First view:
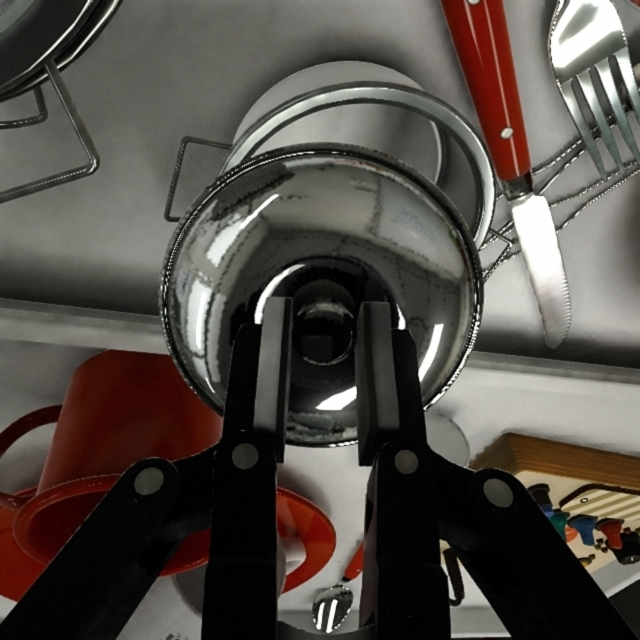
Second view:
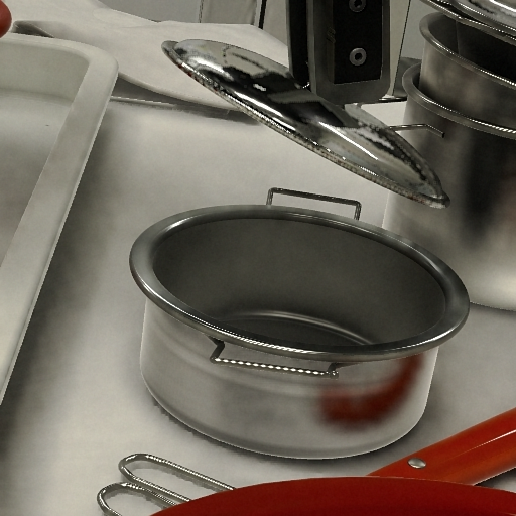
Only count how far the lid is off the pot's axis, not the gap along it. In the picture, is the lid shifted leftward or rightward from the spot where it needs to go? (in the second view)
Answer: It's shifted leftward.

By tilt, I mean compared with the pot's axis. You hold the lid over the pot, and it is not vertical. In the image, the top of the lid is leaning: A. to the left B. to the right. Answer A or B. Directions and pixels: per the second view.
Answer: B

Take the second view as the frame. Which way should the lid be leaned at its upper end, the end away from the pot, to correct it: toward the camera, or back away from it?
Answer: Toward the camera

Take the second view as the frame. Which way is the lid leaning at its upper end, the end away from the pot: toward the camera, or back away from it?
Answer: Back away from it

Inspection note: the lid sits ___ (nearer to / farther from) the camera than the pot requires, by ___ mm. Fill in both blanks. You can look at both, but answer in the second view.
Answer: Farther from, 14.1 mm

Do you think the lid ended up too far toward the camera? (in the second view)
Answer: No
